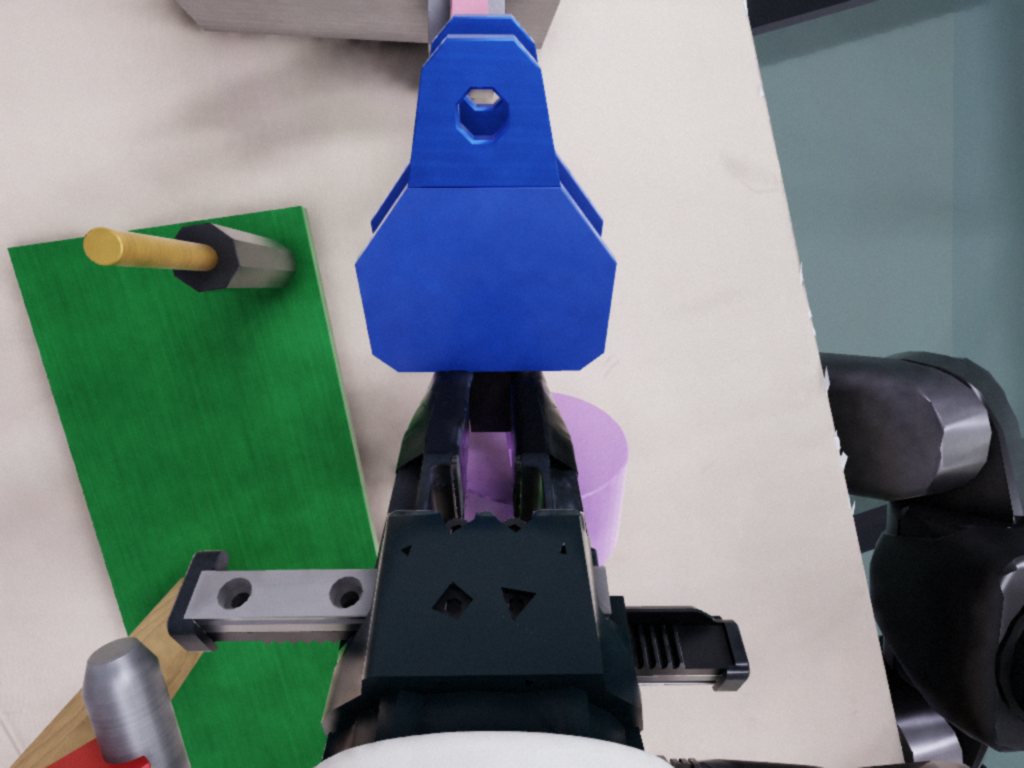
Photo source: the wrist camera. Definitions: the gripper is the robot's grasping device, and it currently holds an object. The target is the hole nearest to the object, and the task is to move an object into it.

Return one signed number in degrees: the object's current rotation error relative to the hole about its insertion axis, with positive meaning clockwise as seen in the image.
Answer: 5

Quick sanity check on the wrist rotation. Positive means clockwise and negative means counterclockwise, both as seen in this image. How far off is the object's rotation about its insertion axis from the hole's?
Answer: 5°

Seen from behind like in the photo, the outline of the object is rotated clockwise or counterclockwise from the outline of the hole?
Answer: clockwise

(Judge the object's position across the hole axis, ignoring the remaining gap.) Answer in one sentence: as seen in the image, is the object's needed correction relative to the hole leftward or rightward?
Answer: Its needed correction is rightward.

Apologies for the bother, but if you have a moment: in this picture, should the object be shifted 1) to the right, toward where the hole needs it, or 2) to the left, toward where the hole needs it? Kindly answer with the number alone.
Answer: 1

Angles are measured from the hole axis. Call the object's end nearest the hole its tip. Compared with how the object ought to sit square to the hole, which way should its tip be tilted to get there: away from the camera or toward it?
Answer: Toward it
